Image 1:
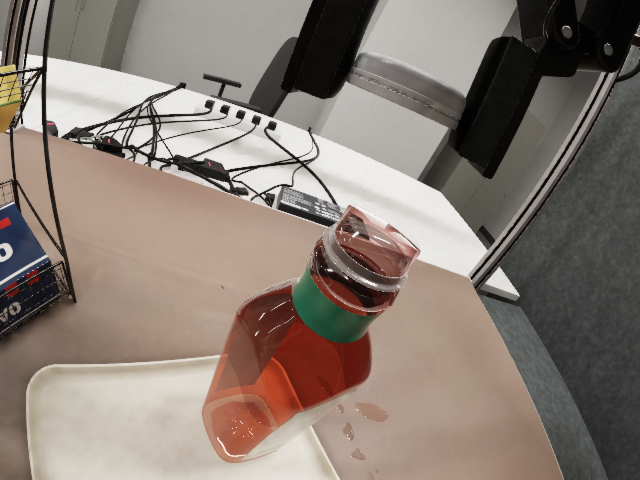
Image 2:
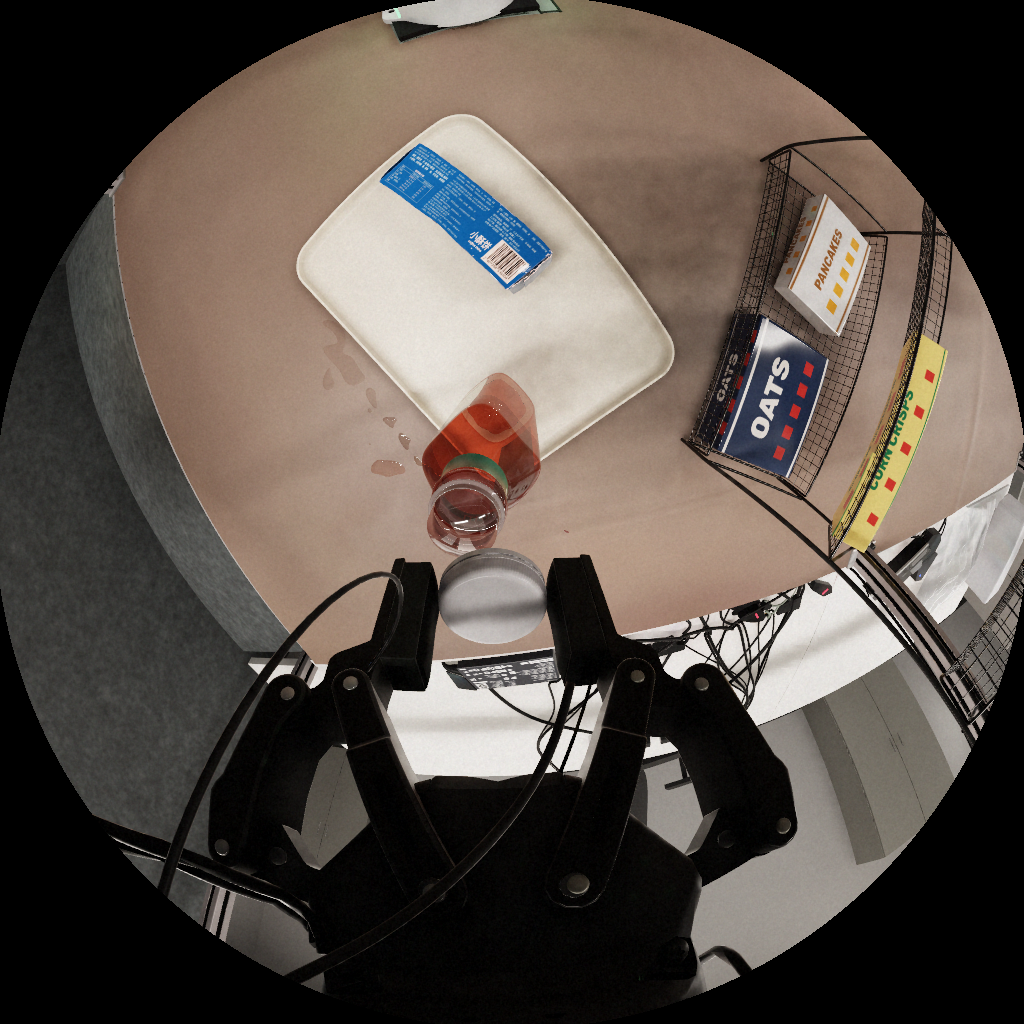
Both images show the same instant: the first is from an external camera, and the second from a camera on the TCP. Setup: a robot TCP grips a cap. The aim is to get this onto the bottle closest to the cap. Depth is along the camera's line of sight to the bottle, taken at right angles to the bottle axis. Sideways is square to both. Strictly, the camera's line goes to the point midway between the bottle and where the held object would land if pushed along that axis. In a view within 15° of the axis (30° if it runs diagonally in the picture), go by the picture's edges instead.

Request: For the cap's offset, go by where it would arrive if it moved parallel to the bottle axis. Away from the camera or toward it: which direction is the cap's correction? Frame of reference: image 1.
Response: Away from the camera.
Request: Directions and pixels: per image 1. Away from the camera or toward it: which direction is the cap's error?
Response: Toward the camera.
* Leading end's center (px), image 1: (401, 103)
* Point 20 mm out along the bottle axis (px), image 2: (454, 555)
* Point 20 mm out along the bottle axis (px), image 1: (411, 187)
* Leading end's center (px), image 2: (492, 590)
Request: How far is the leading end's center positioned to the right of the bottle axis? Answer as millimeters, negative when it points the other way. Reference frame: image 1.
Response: -18
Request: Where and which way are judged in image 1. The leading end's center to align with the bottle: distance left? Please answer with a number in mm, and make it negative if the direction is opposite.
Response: -18
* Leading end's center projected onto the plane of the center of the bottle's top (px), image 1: (341, 210)
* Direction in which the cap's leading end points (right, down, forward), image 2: [-0.06, -0.50, 0.86]
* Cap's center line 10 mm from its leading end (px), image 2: (492, 608)
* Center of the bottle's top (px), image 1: (384, 228)
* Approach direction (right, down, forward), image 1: [-0.42, 0.75, 0.51]
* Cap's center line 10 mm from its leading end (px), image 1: (412, 77)
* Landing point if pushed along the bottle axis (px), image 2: (500, 524)
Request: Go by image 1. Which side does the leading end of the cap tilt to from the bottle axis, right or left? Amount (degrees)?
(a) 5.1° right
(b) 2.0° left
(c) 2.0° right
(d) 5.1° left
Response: a
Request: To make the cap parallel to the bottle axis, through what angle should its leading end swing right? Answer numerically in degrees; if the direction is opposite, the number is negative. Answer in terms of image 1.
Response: -5.1
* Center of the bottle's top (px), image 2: (461, 530)
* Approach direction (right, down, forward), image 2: [0.04, -0.51, 0.86]
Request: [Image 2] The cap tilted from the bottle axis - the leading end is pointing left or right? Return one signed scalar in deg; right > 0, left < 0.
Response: -5.0
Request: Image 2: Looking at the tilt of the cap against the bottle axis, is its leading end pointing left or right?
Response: Left
